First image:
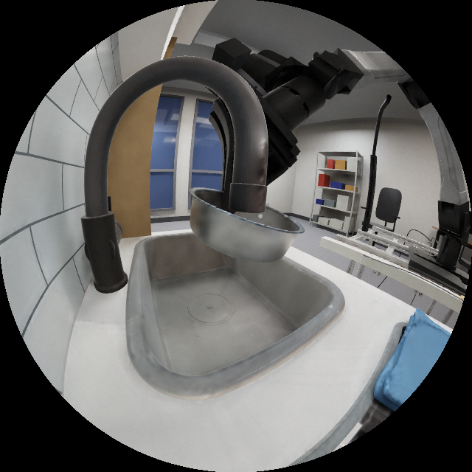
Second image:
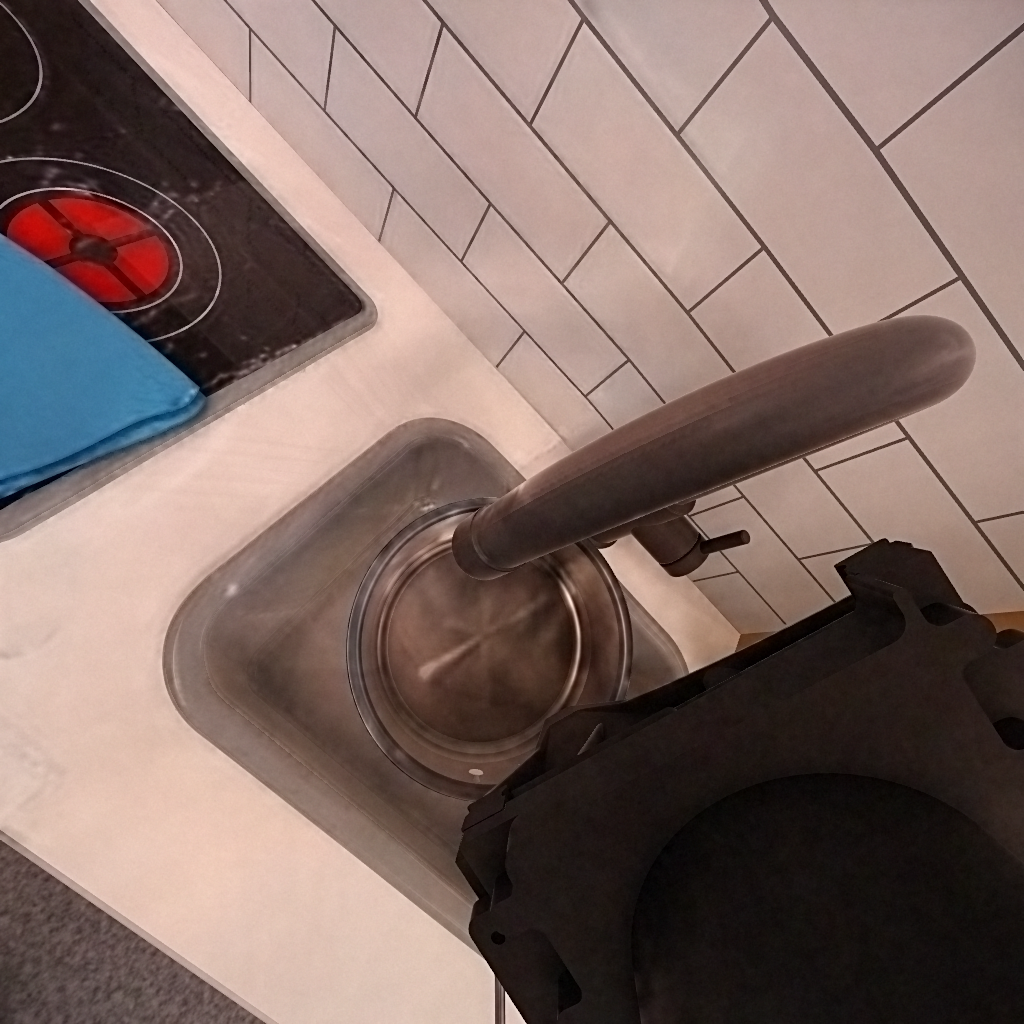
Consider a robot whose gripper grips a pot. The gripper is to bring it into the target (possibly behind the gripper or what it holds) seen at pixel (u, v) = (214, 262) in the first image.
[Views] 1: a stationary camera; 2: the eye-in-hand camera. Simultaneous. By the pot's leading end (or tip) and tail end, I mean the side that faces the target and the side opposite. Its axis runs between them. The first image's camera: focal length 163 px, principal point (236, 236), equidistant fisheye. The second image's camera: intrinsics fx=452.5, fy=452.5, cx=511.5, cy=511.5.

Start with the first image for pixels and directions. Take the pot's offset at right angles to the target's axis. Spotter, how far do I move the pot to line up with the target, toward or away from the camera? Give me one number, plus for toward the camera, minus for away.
-21.4 mm

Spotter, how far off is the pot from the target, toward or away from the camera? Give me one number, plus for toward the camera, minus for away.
+21.4 mm

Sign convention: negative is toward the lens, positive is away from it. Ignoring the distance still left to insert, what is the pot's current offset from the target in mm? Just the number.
-21.4

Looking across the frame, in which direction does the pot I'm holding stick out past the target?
To the right.

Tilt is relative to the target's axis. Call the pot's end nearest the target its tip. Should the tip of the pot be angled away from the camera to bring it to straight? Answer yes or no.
no

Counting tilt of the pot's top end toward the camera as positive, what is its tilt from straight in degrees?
4°

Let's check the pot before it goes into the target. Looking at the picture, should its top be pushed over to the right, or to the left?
Left
